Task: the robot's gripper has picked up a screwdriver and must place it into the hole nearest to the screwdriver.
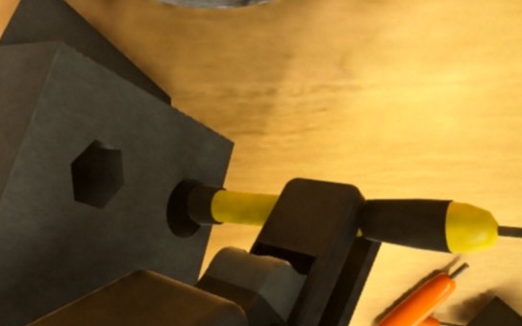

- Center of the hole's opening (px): (187, 207)
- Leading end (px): (198, 204)
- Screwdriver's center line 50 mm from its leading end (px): (347, 217)
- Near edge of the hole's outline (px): (167, 203)
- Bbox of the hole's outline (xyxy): [166, 177, 207, 238]
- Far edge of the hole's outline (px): (206, 211)
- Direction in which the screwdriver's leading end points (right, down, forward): [-0.78, 0.04, 0.63]
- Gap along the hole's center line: 1 mm
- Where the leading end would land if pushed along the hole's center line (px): (197, 203)
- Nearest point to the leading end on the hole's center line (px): (189, 208)
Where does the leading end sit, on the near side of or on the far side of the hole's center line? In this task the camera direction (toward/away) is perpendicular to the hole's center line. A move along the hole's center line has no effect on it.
Far side
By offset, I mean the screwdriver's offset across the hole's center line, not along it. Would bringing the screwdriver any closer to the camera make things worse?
No
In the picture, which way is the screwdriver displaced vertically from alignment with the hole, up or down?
Up
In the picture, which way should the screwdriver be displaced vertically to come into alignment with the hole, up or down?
Down
